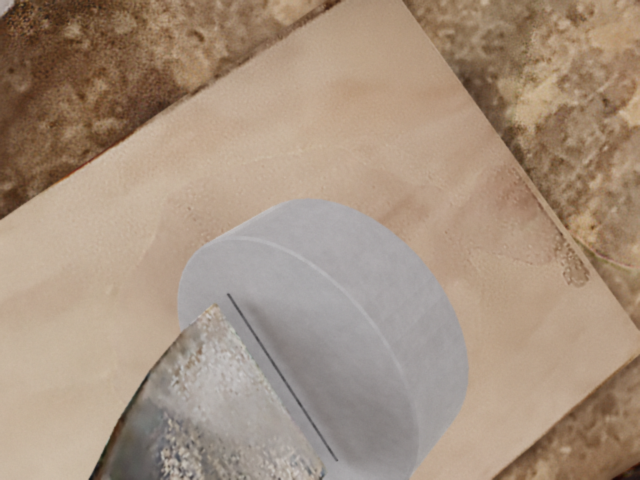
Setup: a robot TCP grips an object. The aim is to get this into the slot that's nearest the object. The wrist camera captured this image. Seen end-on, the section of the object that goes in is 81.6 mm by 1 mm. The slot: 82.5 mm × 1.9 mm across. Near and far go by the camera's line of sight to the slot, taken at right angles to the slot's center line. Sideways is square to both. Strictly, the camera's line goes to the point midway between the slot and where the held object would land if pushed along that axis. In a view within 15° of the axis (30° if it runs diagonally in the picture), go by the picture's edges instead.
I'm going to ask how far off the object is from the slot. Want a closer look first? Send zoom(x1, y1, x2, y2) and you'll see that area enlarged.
zoom(60, 180, 360, 480)
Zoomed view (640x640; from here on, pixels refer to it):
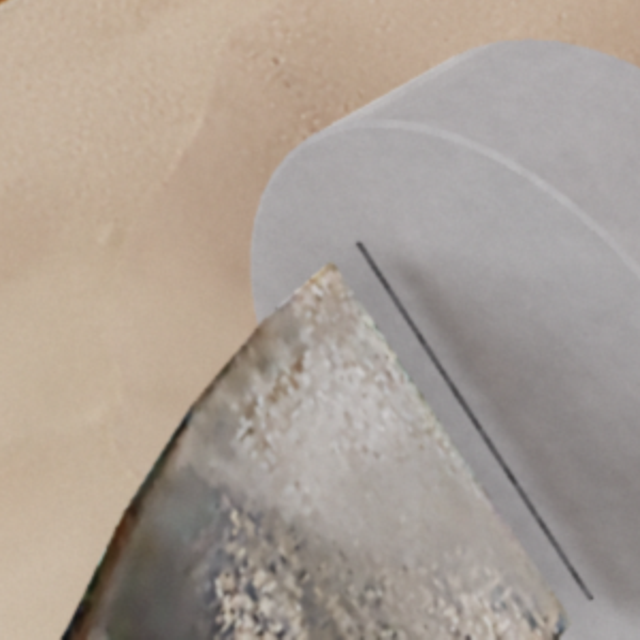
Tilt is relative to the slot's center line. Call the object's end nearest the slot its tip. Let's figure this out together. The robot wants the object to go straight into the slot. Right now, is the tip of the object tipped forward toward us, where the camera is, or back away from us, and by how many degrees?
Back away from us, 15 degrees.
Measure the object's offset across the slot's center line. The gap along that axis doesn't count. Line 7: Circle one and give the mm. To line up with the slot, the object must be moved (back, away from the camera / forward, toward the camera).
Back, away from the camera, 2.5 mm
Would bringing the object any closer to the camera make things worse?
Yes
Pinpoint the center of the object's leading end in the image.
(451,442)
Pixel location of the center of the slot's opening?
(474,421)
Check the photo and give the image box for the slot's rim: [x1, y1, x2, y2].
[357, 242, 591, 599]
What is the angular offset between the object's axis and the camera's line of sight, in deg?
43
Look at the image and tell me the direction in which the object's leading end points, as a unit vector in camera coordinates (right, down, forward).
[0.42, -0.30, 0.85]
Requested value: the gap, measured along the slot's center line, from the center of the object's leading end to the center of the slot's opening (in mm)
8.6
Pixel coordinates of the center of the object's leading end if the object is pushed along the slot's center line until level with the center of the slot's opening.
(481,417)
